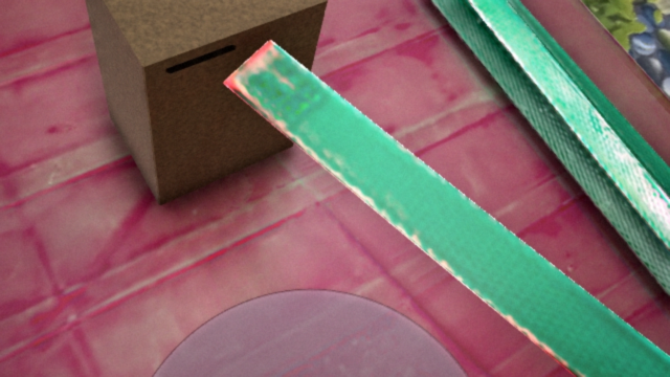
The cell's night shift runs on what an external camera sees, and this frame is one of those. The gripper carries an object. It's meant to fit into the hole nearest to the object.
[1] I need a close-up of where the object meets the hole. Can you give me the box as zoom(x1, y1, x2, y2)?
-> zoom(100, 0, 440, 340)
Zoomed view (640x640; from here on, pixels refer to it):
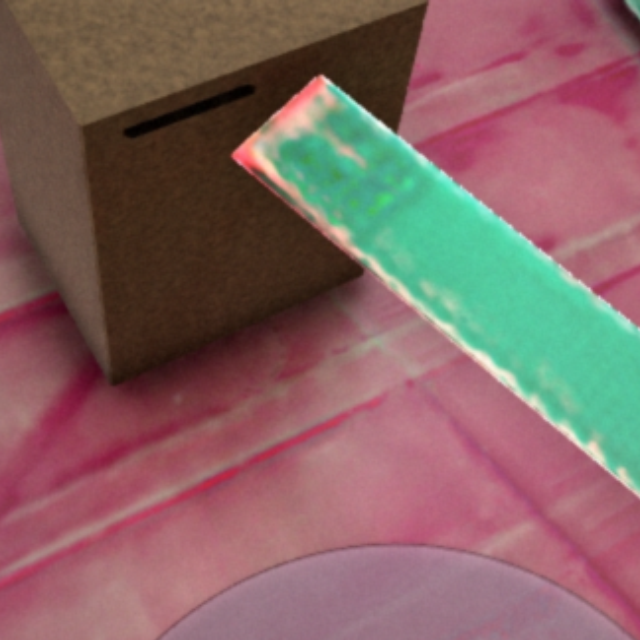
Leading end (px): x=276, y=114
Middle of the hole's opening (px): x=191, y=110
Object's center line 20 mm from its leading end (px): x=405, y=215
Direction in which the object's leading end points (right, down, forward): [-0.76, -0.62, 0.20]
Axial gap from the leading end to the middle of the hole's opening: 5 mm
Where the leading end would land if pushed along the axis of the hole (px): x=256, y=83
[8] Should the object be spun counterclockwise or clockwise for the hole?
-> Clockwise
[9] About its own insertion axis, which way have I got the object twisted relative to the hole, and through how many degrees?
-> Counterclockwise, through 7 degrees.
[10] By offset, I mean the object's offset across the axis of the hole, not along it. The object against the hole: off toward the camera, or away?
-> away
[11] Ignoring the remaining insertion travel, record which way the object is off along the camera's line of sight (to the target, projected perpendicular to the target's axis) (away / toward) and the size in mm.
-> Away, 3 mm
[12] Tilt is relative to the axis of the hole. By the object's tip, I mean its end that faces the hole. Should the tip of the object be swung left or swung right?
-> It should be swung right.
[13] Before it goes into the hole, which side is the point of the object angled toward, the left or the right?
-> It's angled toward the left.
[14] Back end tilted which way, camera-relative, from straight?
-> Away from the camera.
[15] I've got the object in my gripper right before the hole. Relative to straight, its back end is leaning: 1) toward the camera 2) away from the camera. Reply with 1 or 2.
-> 2
